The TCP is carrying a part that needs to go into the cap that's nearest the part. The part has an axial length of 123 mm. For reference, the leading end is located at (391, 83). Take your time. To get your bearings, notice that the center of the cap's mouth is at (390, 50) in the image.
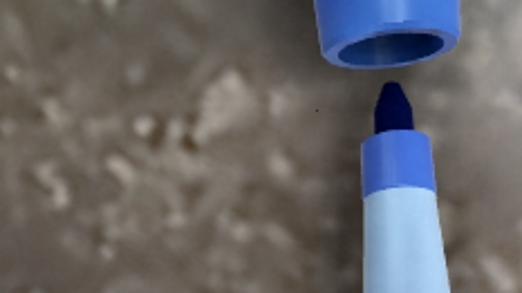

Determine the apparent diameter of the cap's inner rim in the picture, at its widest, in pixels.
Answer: 107
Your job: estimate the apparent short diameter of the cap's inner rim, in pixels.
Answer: 30
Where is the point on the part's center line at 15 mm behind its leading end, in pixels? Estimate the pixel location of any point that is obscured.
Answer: (400, 215)
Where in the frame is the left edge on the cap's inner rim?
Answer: (337, 57)
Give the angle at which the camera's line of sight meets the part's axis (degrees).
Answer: 62
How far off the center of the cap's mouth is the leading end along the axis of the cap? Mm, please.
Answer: 3 mm
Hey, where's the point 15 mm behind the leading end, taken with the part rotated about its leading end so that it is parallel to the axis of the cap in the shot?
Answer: (403, 219)
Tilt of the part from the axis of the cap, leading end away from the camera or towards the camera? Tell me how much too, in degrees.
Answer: 16° away
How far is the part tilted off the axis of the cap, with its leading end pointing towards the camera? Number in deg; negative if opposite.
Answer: -16
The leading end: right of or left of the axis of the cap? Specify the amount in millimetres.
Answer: 0 mm
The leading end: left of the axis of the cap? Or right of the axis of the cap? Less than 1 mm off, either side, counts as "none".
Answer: none
